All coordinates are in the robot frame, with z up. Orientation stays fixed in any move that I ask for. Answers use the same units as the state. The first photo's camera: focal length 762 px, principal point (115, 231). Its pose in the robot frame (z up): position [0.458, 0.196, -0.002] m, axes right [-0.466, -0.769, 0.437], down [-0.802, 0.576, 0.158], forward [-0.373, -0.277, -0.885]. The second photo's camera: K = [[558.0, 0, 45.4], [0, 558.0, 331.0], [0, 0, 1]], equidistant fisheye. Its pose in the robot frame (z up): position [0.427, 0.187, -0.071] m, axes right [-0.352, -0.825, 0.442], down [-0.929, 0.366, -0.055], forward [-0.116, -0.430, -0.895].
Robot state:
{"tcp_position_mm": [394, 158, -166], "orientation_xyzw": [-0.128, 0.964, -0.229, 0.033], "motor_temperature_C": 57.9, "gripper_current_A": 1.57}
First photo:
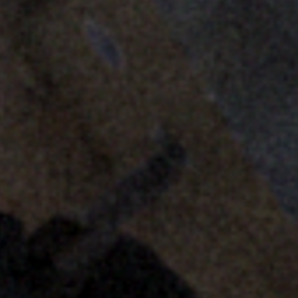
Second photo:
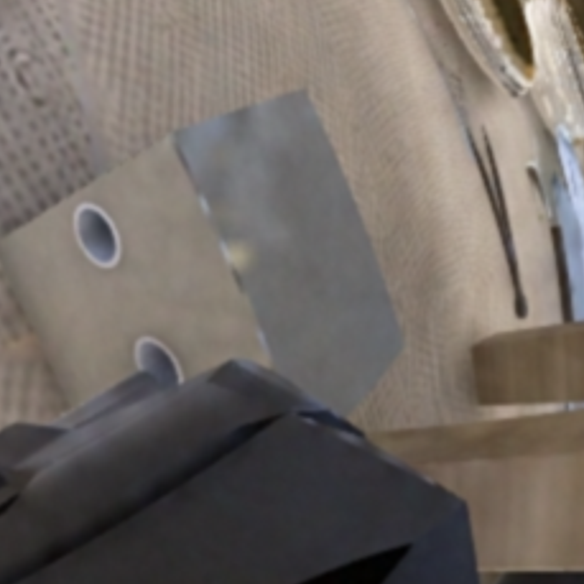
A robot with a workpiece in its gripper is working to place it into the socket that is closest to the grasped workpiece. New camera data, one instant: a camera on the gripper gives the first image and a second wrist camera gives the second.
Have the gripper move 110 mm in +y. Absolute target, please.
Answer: [394, 268, -166]
